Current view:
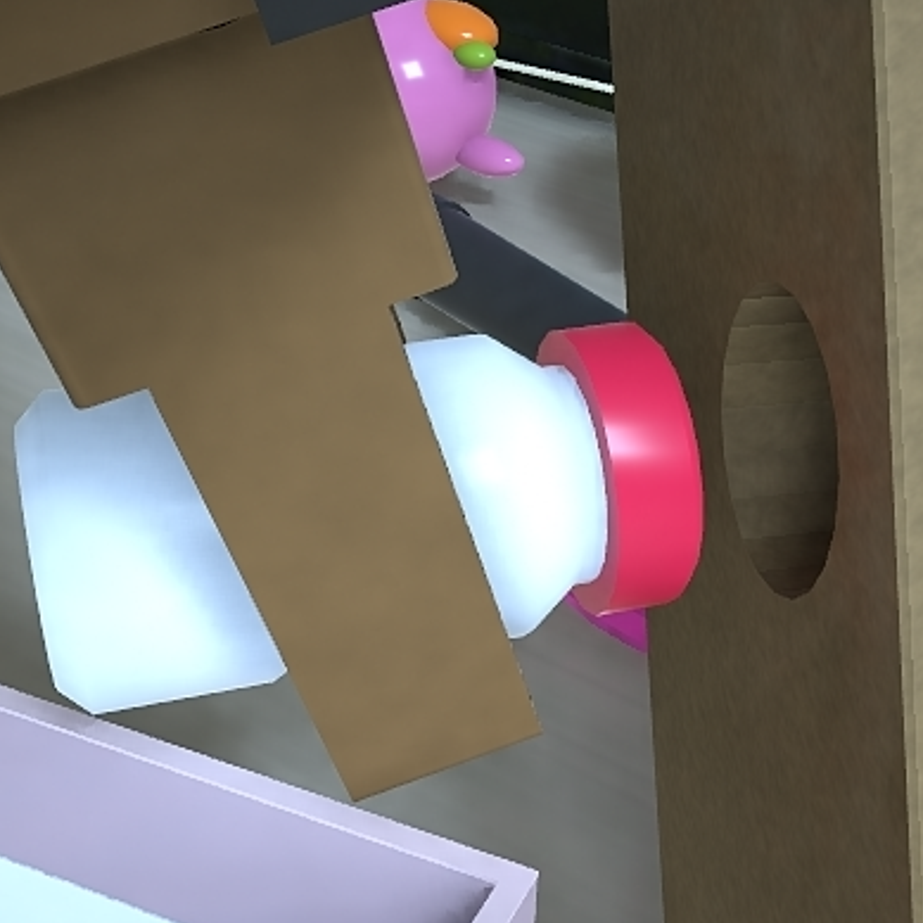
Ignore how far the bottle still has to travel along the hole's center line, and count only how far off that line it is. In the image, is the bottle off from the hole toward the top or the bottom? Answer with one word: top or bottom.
bottom
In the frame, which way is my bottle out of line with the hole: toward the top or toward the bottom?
bottom
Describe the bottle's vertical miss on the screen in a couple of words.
Too far down
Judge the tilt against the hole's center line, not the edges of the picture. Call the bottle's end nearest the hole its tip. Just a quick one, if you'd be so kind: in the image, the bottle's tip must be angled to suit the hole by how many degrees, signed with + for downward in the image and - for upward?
+4°
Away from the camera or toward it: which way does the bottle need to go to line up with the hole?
away
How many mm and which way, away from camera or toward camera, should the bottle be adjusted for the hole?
3.2 mm away from the camera.
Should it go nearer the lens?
No
